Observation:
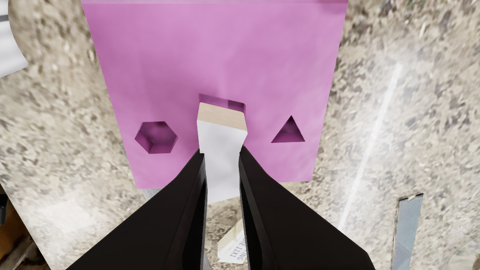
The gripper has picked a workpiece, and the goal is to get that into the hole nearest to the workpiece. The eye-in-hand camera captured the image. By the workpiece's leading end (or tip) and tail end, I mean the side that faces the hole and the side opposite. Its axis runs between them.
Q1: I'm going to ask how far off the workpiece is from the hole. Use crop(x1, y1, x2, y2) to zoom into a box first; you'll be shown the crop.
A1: crop(140, 30, 320, 210)
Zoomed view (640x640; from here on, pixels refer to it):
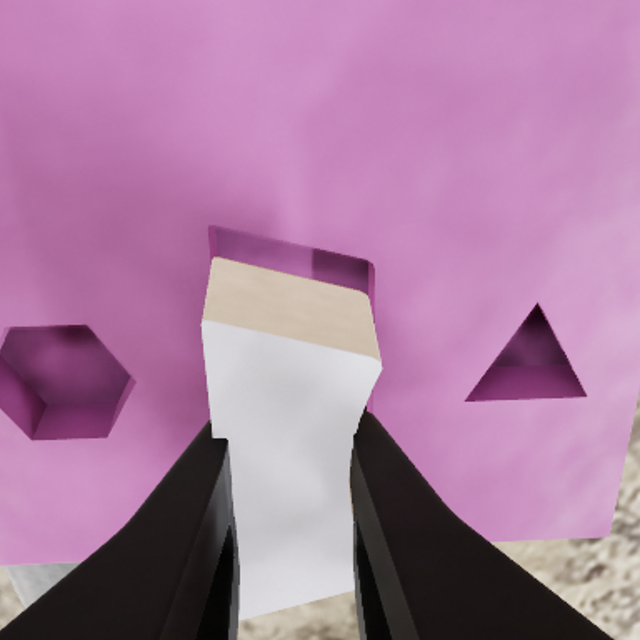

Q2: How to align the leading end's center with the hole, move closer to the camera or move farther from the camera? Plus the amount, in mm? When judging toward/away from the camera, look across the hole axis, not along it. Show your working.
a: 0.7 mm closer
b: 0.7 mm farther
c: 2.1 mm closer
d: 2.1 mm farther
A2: Leading end at (297, 407), hole at (298, 376)
Gap along the axis ≈ 12.2 mm
Pushed straight in, it lands at (296, 364)
Its miss has a component of 11.6 px closer to the camera
Scale that way ≈ 5.4 px/mm
Offset = 11.6 / 5.4 = 2.1 mm
=> d

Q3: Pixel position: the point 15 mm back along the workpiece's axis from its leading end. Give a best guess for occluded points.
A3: (299, 470)

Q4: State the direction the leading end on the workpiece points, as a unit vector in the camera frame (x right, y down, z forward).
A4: [-0.07, -0.52, 0.85]
